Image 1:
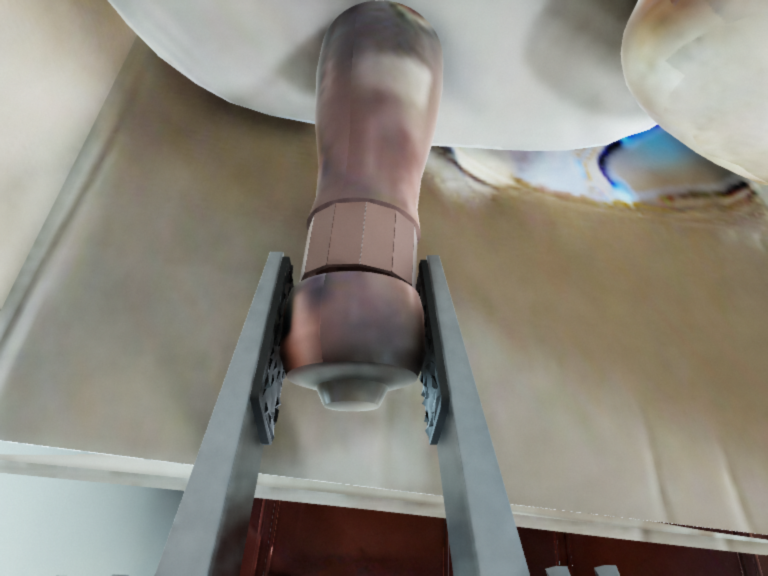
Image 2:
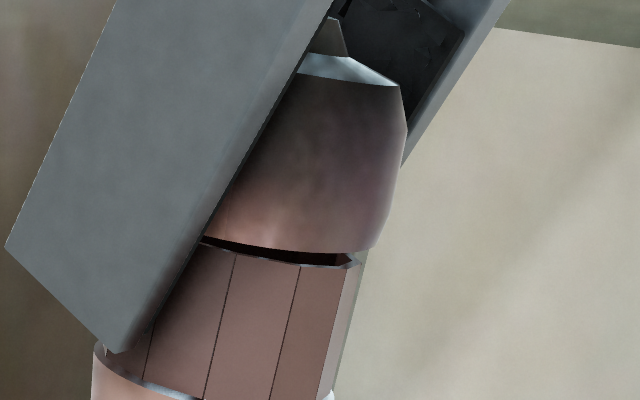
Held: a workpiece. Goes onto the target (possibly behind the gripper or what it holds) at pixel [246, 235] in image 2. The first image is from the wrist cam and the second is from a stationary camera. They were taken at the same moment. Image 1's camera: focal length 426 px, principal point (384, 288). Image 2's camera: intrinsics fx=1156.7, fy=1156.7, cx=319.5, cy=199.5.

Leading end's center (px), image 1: (355, 301)
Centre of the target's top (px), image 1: (357, 292)
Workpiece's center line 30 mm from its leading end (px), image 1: (351, 404)
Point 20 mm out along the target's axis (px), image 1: (350, 357)
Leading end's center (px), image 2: (249, 216)
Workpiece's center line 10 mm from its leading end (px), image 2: (262, 149)
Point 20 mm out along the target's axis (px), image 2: (276, 102)
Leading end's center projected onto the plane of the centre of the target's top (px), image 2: (245, 234)
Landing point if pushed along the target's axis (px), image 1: (355, 292)
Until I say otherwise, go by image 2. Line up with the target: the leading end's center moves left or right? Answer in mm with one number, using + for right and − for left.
0
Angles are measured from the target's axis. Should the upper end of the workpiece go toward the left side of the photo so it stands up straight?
No
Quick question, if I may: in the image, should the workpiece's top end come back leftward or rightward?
It should come back 2° rightward.
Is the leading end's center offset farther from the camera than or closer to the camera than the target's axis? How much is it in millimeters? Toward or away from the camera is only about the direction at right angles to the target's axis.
Farther, 1 mm
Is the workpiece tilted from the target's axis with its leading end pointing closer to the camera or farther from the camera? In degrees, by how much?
Farther, 3 deg
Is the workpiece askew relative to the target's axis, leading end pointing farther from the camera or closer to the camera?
Farther
